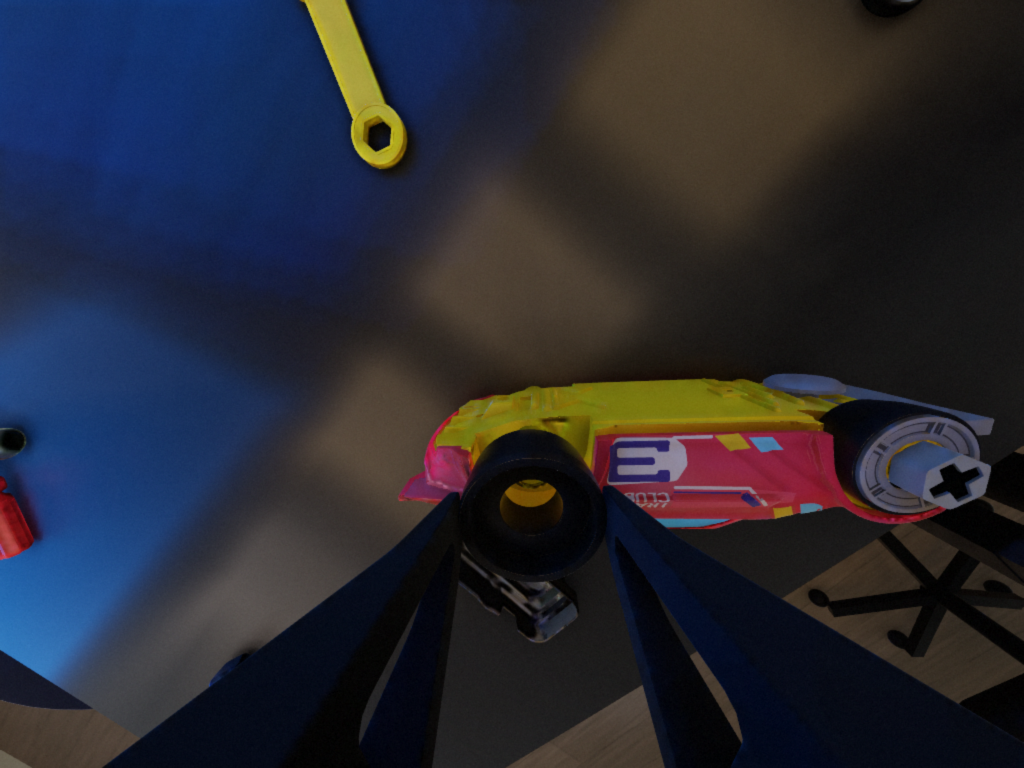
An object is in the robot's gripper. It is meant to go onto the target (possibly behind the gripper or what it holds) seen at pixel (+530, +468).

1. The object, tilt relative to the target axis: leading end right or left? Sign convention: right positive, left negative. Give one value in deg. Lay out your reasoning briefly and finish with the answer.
Leading end at (529, 482)
20 mm back along its center line: (531, 517)
If it were straight, that would be at (528, 515)
The difference has a component of 3.8 px right
At about 3.14 px/mm, that's 3.8 / 3.14 = 1.2 mm
Its back end leans asin(1.2 / 20) = 3° that way, so its leading end points left
Final answer: -3
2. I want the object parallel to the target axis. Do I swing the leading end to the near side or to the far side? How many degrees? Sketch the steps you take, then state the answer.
If it were straight, the object would be seen about 31° from end-on
It's seen about 33° from end-on
Its back end leans 33 - 31 = 2° to the far side, so its leading end points to the near side
Final answer: Far side, 2 degrees
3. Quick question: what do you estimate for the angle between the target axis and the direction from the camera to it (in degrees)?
28 degrees
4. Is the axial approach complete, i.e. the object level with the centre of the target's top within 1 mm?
No
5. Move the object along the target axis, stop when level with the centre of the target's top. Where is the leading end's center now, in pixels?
(530, 468)
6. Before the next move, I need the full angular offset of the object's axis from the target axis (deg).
4 degrees
